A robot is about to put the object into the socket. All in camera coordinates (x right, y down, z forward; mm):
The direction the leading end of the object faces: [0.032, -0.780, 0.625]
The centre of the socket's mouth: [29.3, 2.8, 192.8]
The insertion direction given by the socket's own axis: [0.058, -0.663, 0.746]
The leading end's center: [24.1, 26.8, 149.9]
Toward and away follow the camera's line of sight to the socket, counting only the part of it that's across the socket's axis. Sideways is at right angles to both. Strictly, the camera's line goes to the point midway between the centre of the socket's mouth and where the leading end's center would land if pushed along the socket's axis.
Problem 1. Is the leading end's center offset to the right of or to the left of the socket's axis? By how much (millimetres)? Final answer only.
1 mm left

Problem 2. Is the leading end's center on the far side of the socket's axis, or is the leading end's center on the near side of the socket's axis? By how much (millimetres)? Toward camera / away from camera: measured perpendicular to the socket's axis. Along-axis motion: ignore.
11 mm to the near side

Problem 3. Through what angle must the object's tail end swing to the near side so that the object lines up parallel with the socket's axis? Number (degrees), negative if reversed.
9.8
